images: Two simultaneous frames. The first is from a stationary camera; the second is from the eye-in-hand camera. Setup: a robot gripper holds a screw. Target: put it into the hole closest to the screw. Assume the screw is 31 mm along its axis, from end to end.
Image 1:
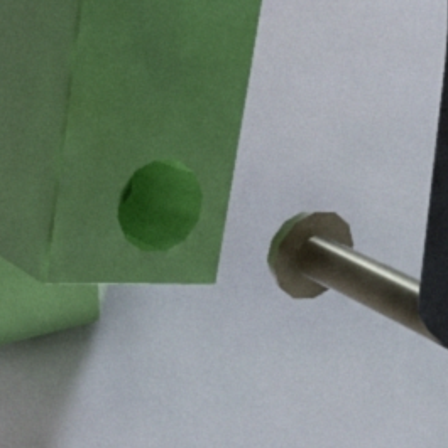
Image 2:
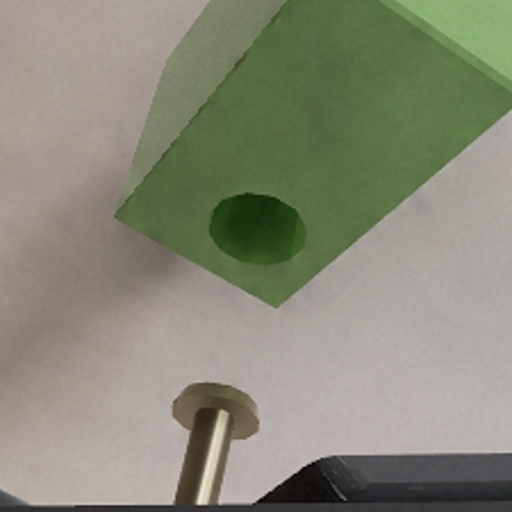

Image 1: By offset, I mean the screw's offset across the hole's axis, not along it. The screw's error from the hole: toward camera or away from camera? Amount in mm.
Toward camera, 1 mm.

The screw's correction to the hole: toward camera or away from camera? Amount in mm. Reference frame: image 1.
Away from camera, 1 mm.

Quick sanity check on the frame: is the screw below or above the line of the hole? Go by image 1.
Above

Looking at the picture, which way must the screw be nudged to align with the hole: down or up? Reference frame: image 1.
Down

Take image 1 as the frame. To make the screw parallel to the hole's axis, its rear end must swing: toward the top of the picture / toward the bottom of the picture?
up

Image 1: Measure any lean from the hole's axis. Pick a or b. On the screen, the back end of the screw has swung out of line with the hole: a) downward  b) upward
a
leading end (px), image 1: (295, 246)
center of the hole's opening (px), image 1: (160, 206)
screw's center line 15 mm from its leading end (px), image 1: (398, 296)
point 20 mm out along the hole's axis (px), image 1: (250, 241)
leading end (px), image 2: (220, 396)
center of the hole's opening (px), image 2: (256, 230)
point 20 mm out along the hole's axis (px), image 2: (231, 346)
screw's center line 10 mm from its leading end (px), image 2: (202, 472)
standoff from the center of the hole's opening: 29 mm
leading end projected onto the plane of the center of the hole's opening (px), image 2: (258, 221)
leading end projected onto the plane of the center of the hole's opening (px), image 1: (157, 195)

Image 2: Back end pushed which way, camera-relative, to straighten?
Toward the camera.

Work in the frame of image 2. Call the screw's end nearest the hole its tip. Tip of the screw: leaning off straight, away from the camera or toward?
Toward

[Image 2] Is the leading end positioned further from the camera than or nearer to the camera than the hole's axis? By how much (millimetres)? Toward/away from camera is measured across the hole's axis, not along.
nearer, 2 mm

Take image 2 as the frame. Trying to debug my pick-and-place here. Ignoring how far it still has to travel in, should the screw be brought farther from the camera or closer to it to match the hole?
Farther
